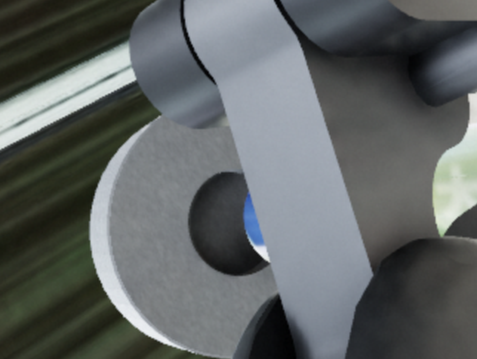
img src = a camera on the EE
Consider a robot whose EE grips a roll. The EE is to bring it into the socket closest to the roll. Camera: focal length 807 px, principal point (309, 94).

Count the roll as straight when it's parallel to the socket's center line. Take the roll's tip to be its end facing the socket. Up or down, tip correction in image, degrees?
Down 2°
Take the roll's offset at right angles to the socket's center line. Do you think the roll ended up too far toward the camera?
No
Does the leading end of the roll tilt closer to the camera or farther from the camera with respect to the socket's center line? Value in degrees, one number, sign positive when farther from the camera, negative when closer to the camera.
-1
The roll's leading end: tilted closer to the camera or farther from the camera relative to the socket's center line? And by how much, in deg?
1° closer
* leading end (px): (290, 215)
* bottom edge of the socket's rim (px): (247, 275)
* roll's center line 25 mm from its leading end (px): (320, 213)
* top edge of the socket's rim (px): (232, 168)
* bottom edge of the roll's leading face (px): (297, 267)
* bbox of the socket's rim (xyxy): [188, 168, 288, 275]
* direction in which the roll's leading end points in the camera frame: [-0.44, 0.16, 0.88]
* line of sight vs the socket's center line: 20°
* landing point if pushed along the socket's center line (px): (284, 216)
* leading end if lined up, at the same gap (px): (244, 220)
